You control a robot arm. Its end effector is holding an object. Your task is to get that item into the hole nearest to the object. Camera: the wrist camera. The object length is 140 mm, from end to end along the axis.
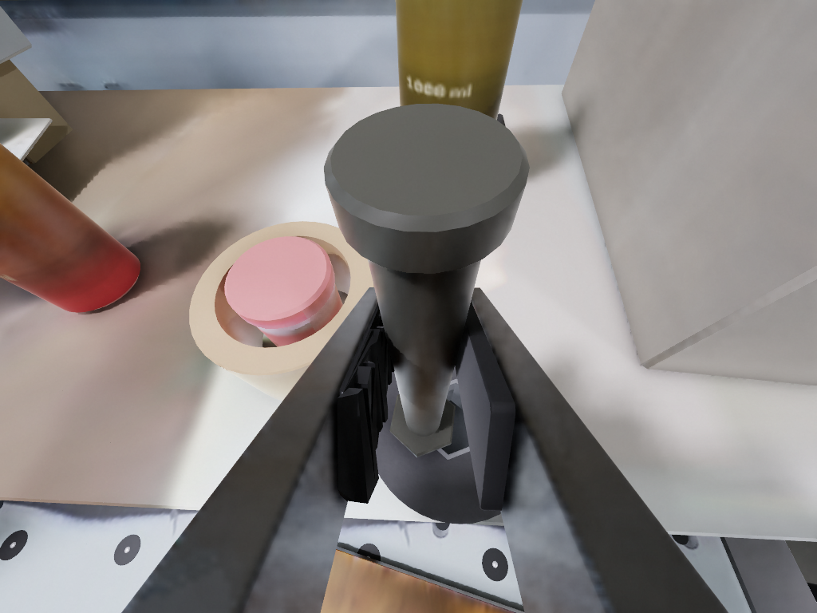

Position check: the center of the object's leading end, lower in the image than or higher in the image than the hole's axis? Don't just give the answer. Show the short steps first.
Leading end at (423, 420), hole at (452, 416)
Gap along the axis ≈ 0.9 mm
Pushed straight in, it lands at (422, 421)
Its miss has a component of 4.4 px toward the bottom of the picture
Scale that way ≈ 2.07 px/mm
Offset = 4.4 / 2.07 = 2.1 mm
So: Lower

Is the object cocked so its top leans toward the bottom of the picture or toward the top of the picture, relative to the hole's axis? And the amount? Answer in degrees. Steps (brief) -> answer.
Leading end at (423, 420)
50 mm back along its center line: (425, 391)
If it were straight, that would be at (424, 389)
The difference has a component of 2.0 px toward the bottom of the picture
At about 2.75 px/mm, that's 2.0 / 2.75 = 0.7 mm
Its top leans asin(0.7 / 50) = 1° that way, so its leading end points toward the top of the picture
So: Down, 1°

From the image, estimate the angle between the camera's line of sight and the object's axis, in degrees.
11°

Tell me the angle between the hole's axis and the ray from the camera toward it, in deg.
14°

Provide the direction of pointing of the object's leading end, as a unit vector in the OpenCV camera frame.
[0.03, 0.53, 0.85]
